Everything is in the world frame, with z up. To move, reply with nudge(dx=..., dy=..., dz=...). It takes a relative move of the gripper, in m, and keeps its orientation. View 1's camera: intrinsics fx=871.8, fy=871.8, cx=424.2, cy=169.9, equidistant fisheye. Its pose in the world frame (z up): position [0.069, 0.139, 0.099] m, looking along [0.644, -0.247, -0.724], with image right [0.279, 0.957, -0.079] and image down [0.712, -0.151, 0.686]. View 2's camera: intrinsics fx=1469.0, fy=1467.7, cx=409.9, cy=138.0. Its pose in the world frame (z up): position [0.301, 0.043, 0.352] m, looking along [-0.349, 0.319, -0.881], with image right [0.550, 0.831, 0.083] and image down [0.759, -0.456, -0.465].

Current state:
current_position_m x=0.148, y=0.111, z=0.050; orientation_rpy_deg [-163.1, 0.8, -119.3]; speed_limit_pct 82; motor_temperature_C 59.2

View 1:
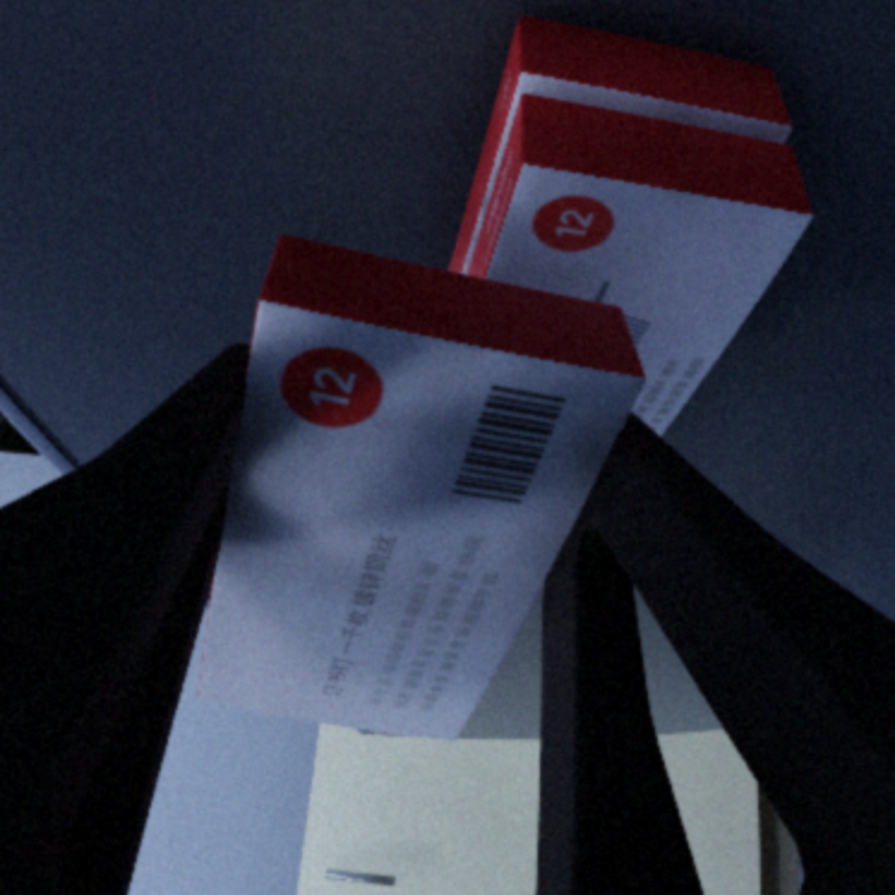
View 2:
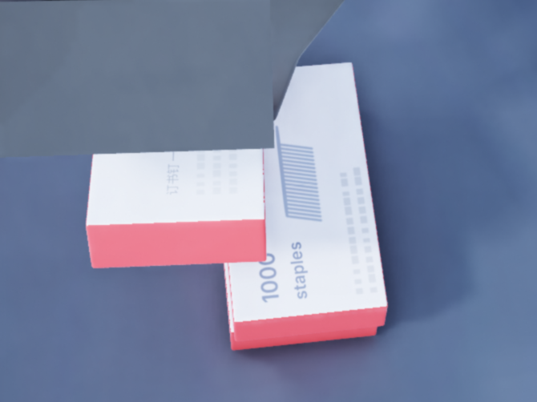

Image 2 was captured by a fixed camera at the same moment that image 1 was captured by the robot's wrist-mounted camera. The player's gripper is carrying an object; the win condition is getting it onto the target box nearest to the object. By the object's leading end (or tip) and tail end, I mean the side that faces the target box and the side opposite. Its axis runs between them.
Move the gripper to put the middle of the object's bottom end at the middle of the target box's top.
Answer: nudge(dx=0.009, dy=0.024, dz=-0.024)
